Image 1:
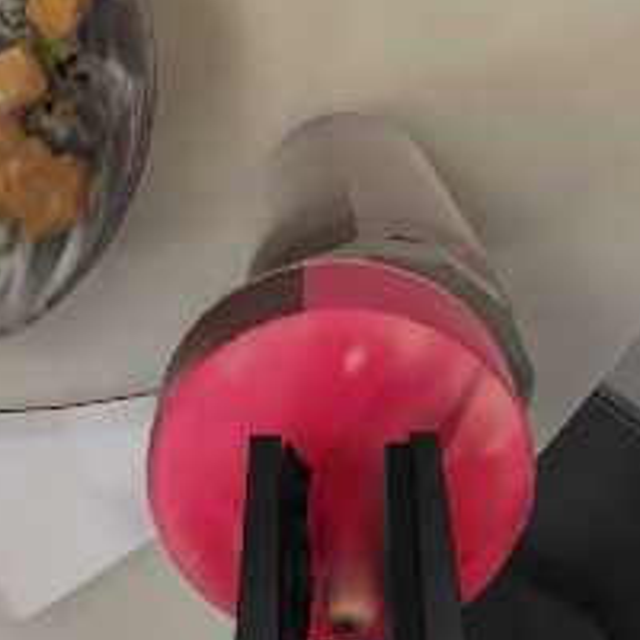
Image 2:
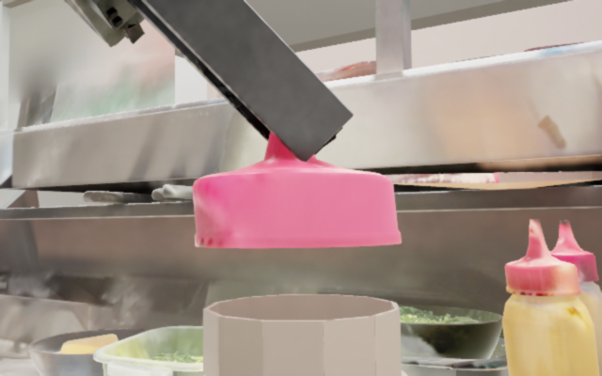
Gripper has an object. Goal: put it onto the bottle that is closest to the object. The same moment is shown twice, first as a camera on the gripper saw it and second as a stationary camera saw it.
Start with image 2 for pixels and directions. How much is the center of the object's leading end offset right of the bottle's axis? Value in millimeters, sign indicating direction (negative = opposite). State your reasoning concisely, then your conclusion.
Leading end at (298, 244), bottle at (302, 305)
Gap along the axis ≈ 16.8 mm
Pushed straight on, it lands at (298, 300)
Its miss has a component of 3.3 px left
Scale that way ≈ 3.45 px/mm
Offset = 3.3 / 3.45 = 1.0 mm
Answer: -1.0

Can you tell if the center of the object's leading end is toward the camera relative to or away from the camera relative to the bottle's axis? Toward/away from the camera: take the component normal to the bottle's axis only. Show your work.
Image 2: leading end at (298, 244), bottle at (302, 305)
Image 1: leading end at (337, 435), bottle at (388, 398)
Let g be the gap along the axis, d the offset away from image 2's camera, and s the offset to the right in image 2
s ≈ -0.9 mm
In image 2 it looks 18.0 mm out along the axis: 0.99 g + 0.13 d = 18.0
In image 1 it looks -9.8 mm across the axis (right is positive): -0.96 d + 0.28 s = -9.8
Solving: g = 16.9 mm, d = 9.9 mm
Answer: away
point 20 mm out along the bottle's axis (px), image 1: (398, 439)
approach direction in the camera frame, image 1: [-0.02, -0.04, 1.00]
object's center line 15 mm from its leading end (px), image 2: (297, 194)
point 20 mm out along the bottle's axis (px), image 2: (301, 234)
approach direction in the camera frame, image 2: [0.01, 1.00, -0.06]
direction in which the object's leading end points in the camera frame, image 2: [0.02, 1.00, -0.06]
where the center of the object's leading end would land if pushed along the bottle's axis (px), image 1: (334, 400)
